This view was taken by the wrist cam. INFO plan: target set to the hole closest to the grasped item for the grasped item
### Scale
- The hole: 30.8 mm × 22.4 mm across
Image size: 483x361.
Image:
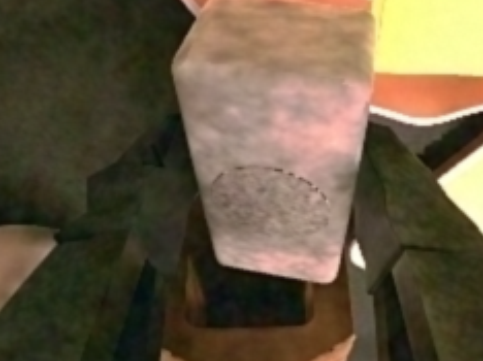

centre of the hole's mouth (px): x=249, y=284
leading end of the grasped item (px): x=282, y=241
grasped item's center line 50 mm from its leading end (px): x=280, y=95
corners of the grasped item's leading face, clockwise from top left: x=236, y=199, x=344, y=217, x=333, y=287, x=216, y=266
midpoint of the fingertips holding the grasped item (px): x=276, y=139
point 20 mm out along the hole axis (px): x=243, y=244
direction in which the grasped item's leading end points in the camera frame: [0.01, 0.61, 0.79]
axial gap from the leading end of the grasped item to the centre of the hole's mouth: 1.0 mm
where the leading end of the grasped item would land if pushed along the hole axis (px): x=282, y=243
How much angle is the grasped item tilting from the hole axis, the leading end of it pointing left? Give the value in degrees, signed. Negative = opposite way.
0
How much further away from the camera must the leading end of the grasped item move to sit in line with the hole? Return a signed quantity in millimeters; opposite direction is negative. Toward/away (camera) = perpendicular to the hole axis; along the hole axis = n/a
-11.0
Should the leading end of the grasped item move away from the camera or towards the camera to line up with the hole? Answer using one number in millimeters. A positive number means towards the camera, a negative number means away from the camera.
+11.0
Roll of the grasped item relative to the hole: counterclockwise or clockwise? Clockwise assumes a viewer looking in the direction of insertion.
clockwise
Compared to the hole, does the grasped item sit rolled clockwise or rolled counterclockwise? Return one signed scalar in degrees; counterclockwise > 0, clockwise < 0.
-13
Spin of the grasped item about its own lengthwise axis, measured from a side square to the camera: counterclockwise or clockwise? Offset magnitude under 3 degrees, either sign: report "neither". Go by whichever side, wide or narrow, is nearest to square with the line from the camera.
clockwise
